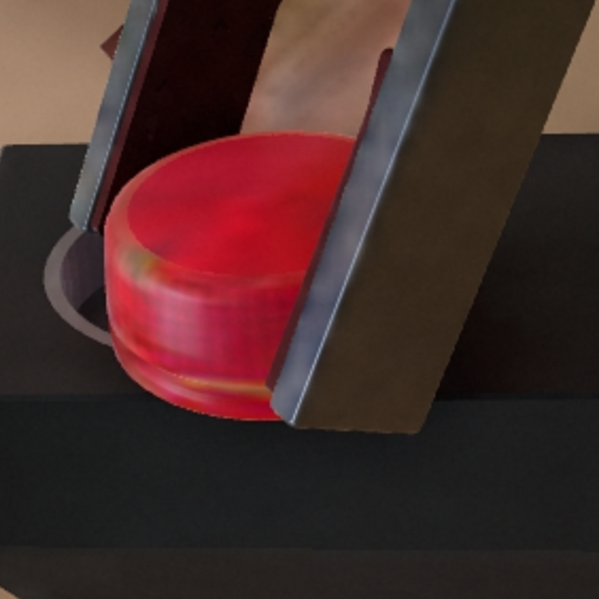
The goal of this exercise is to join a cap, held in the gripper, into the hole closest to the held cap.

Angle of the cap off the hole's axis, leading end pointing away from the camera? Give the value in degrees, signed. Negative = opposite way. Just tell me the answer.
1
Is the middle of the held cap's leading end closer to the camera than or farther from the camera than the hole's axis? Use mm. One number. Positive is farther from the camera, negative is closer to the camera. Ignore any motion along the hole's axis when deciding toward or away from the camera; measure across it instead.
-16
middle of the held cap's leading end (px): (278, 321)
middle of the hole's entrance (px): (221, 263)
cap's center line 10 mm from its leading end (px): (272, 252)
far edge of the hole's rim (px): (220, 187)
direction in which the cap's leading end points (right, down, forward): [0.12, 0.86, 0.49]
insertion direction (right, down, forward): [0.07, 0.87, 0.48]
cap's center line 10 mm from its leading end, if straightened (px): (275, 251)
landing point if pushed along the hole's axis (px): (278, 328)
